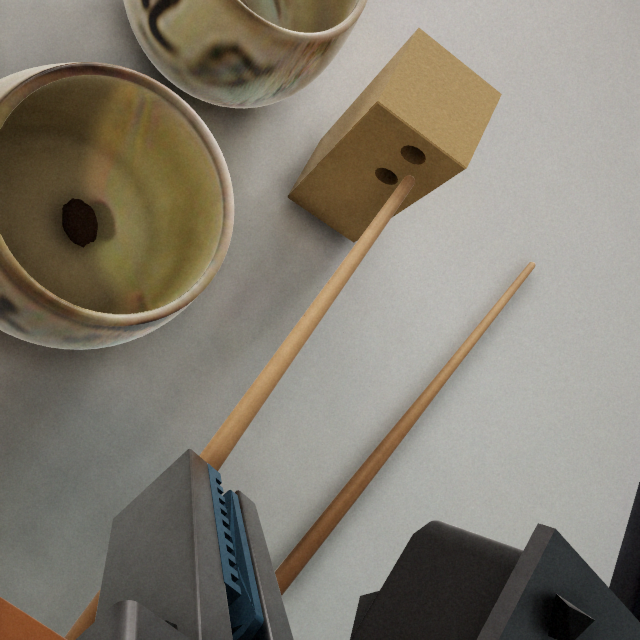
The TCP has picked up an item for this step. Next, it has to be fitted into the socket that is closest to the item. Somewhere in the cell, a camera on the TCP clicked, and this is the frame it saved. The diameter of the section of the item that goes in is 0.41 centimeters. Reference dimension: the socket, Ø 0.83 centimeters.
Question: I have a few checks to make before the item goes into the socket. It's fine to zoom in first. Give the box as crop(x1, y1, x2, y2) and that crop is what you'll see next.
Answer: crop(320, 100, 470, 250)
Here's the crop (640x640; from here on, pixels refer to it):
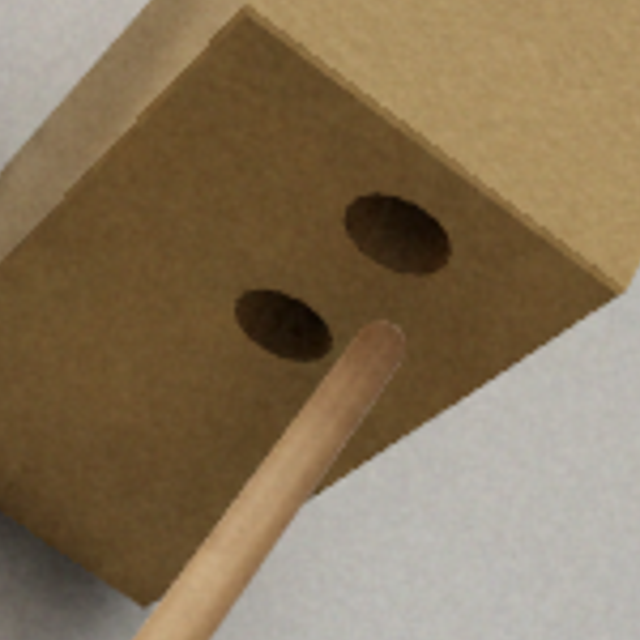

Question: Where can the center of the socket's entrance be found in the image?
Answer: x=397, y=235

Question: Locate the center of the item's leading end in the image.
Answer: x=391, y=331

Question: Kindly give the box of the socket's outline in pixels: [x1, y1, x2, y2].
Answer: [343, 194, 451, 274]

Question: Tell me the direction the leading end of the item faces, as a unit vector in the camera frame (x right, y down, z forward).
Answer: [0.52, -0.73, 0.44]

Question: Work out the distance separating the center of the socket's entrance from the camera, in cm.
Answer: 20.5 cm

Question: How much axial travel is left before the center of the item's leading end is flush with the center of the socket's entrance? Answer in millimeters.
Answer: 4.1 mm

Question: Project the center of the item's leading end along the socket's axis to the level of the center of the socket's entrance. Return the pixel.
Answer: x=412, y=289

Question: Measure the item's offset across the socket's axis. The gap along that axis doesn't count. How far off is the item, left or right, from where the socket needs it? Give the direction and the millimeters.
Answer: 2.8 mm right

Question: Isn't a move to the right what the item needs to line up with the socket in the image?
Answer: No

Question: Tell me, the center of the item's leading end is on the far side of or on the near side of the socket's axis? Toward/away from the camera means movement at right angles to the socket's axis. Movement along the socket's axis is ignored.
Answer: Far side

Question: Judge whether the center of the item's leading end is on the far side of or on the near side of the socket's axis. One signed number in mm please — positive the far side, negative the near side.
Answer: 5.0

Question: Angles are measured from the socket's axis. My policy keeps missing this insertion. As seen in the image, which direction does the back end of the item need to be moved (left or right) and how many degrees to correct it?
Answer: Right, 7 degrees

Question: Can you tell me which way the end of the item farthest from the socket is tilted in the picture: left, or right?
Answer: Left

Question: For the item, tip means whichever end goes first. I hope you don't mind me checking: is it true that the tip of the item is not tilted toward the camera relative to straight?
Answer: Yes

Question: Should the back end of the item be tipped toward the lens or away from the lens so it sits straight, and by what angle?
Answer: Away from the lens, 7°
